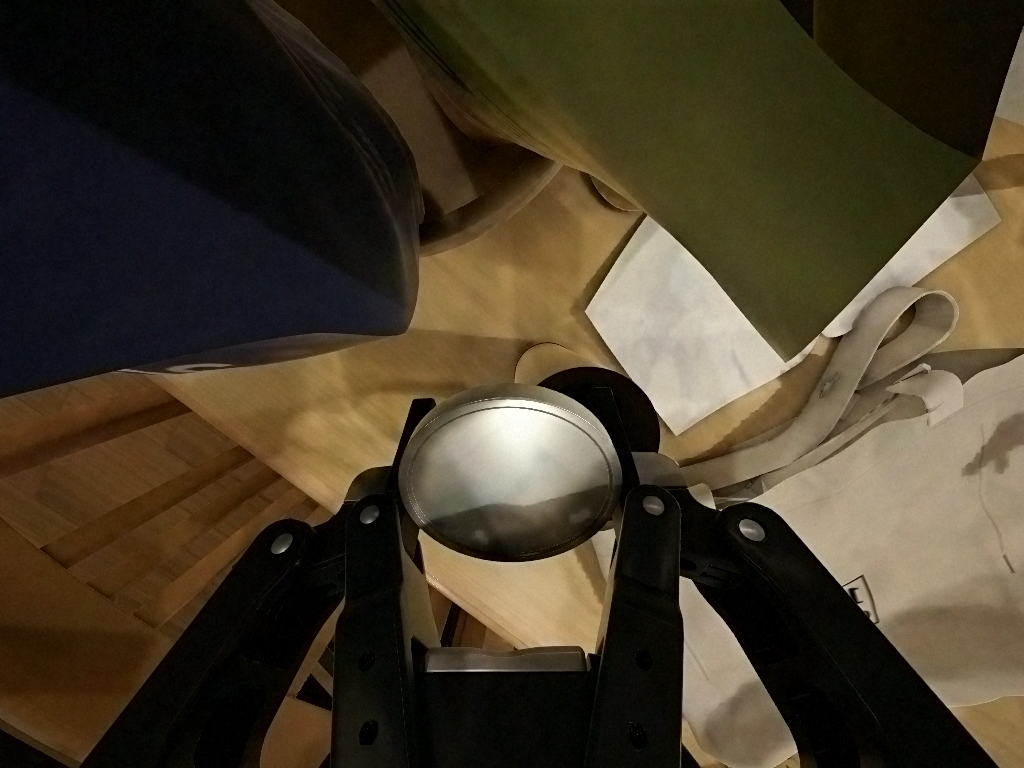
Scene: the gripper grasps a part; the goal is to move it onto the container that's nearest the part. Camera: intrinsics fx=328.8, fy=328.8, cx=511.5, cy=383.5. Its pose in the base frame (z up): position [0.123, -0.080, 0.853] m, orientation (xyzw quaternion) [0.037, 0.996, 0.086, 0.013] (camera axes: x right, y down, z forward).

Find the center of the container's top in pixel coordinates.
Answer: (585, 440)
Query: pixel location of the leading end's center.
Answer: (510, 473)
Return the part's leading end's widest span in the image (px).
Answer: 209 px
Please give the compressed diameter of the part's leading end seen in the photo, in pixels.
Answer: 159 px
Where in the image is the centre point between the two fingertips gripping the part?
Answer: (512, 405)
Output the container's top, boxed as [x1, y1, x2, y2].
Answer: [510, 366, 661, 509]
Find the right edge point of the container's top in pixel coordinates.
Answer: (659, 421)
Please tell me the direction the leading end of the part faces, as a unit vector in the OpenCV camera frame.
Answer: [0.01, -0.47, 0.88]
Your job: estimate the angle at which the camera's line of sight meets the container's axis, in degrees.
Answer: 23°
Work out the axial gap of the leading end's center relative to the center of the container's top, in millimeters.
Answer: 31 mm
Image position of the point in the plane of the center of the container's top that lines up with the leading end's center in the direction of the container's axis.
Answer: (512, 436)
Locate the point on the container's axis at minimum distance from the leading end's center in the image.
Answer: (608, 480)
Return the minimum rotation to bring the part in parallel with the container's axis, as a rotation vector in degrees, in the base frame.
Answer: [18, -1, 0]
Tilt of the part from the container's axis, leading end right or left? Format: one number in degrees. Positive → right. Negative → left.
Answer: 4
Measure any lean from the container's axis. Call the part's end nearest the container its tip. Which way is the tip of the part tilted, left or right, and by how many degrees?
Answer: Right, 4 degrees
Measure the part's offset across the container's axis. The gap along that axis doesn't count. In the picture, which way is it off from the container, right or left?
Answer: left
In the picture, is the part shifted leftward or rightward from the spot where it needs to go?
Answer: It's shifted leftward.
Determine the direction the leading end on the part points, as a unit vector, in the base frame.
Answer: [-0.01, -0.31, -0.95]
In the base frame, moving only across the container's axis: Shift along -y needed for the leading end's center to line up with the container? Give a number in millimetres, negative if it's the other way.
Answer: -4
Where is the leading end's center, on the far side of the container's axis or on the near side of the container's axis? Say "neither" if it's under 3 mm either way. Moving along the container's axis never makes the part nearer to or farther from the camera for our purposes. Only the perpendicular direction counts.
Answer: Near side
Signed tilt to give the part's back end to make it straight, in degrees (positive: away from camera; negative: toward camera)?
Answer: -18°
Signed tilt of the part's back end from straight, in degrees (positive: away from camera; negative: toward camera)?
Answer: +18°
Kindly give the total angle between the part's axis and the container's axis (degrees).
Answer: 18°
